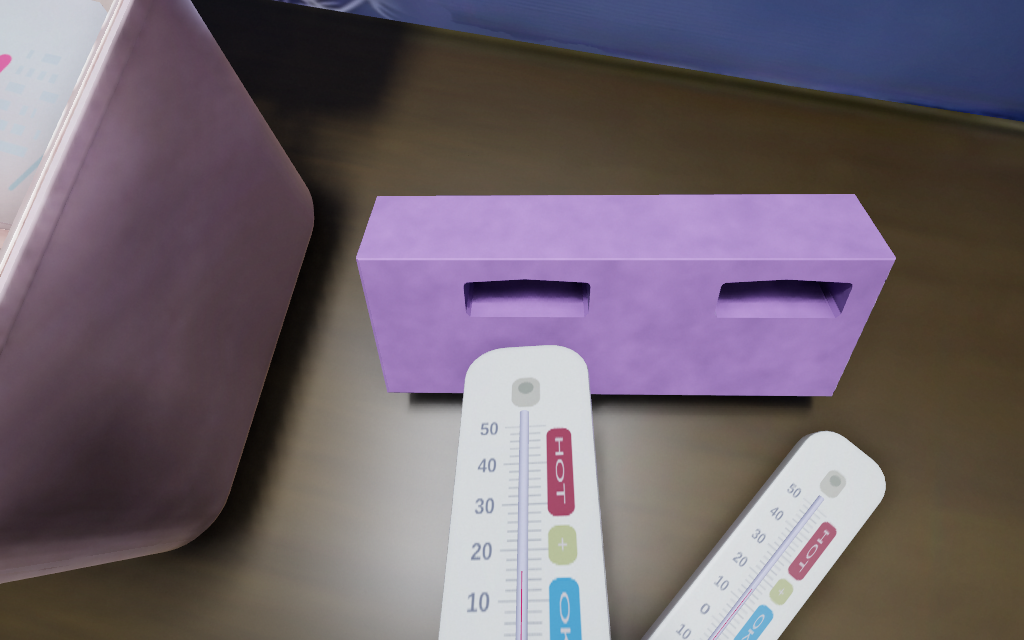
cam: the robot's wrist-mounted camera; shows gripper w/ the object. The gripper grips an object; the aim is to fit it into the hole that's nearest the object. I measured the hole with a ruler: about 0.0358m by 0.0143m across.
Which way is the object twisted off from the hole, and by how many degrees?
Counterclockwise, 5°
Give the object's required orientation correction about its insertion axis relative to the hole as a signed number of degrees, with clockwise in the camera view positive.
5°
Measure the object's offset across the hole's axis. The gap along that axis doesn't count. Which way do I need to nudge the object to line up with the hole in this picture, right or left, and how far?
Left, 0.6 mm
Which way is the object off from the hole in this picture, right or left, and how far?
Right, 0.6 mm
